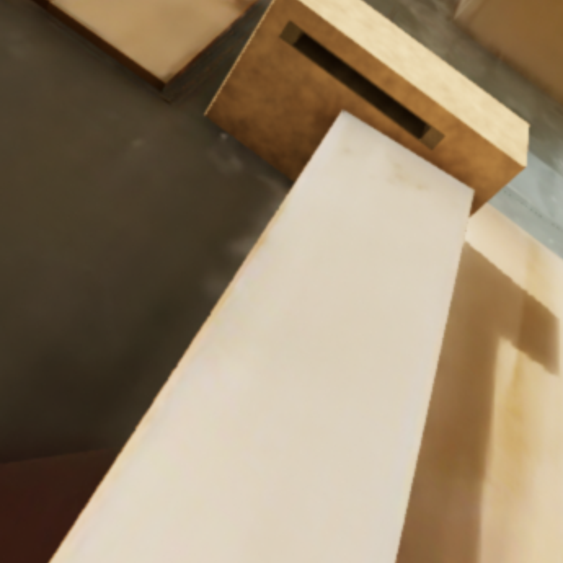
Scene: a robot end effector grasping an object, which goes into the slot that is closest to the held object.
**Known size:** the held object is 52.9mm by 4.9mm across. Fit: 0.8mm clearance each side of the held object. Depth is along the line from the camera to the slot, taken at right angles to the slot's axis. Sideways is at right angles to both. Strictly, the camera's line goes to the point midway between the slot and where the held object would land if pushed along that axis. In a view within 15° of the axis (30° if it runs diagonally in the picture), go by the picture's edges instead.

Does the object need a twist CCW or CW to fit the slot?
It needs a 6.5° twist CW.
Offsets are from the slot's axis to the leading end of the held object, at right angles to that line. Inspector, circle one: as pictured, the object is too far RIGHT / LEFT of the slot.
Right
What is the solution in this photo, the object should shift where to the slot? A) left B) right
A
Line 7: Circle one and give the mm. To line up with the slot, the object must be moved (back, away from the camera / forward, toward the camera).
Forward, toward the camera, 15 mm
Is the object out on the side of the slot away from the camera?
Yes
